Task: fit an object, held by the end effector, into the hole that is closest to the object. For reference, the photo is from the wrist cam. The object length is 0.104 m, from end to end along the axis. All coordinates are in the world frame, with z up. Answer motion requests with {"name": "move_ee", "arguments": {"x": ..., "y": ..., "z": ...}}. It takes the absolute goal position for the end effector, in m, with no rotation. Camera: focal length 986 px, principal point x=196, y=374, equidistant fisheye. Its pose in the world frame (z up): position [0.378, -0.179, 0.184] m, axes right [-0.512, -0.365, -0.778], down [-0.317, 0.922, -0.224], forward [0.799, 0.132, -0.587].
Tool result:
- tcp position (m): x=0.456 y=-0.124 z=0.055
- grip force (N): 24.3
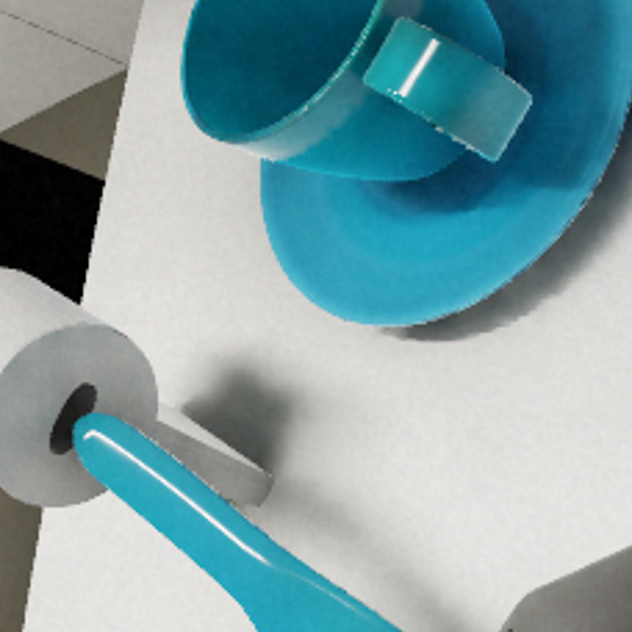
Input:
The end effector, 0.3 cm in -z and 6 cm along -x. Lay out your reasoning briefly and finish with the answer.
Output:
Now at x=0.456 y=-0.124 z=0.055
Move by x=-0.060 y=0.000 z=-0.003
x: 0.456 - 0.060 = 0.396
y: -0.124 + 0.000 = -0.124
z: 0.055 - 0.003 = 0.052
Answer: {"name": "move_ee", "arguments": {"x": 0.396, "y": -0.124, "z": 0.052}}
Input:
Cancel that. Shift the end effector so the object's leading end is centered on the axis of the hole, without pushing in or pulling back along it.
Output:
{"name": "move_ee", "arguments": {"x": 0.456, "y": -0.124, "z": 0.055}}
